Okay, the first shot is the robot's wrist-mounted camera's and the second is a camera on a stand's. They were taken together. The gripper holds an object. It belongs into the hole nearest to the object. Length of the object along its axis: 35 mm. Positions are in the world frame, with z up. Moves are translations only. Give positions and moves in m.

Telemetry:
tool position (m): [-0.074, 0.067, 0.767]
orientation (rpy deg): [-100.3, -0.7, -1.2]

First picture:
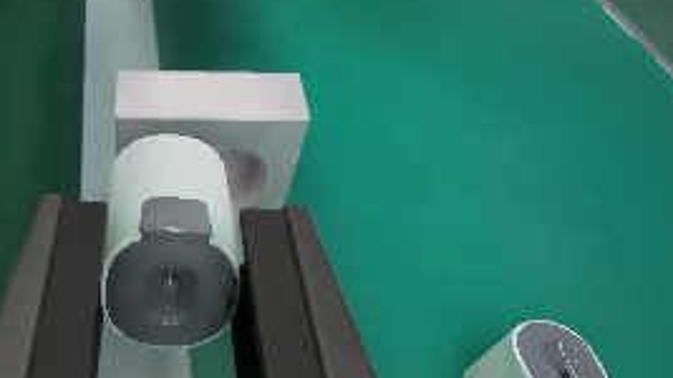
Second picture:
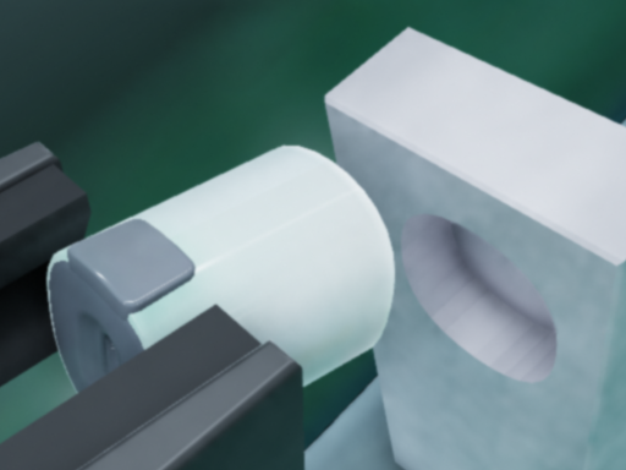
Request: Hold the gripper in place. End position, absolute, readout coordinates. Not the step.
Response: [-0.074, 0.067, 0.767]
